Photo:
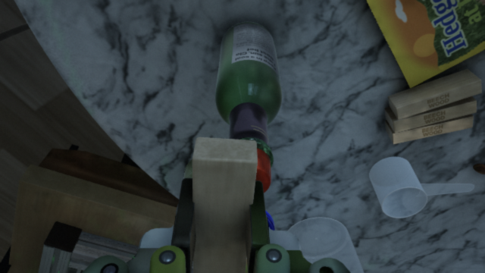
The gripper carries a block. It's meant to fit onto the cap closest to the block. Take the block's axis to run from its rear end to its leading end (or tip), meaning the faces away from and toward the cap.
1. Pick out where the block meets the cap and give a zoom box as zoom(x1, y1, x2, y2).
zoom(160, 103, 330, 273)
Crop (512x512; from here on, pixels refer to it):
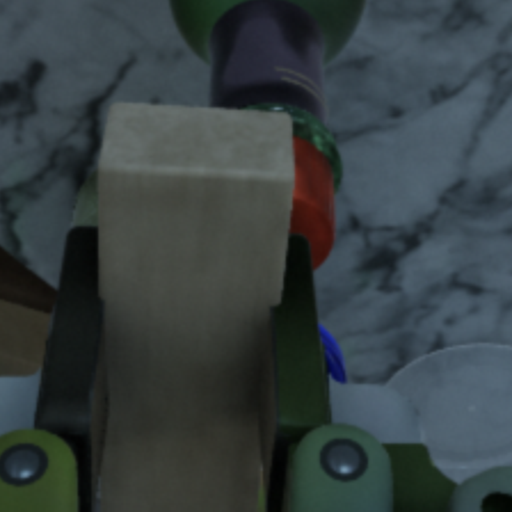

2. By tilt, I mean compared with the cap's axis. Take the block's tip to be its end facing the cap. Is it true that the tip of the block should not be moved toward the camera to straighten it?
No

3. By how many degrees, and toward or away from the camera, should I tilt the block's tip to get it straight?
3 degrees, toward the camera.

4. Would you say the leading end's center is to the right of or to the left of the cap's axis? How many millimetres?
left, 13.0 mm

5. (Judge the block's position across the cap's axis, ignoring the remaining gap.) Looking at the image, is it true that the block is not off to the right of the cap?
Yes

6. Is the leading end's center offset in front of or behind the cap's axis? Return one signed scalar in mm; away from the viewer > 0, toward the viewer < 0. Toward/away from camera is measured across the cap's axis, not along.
-7.8
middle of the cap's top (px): (270, 240)
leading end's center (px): (190, 301)
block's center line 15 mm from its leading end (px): (188, 374)
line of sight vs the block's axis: 44°
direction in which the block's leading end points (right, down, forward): [-0.02, -0.56, 0.83]
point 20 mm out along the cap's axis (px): (272, 326)
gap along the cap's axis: 22.2 mm
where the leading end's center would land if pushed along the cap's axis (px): (196, 205)
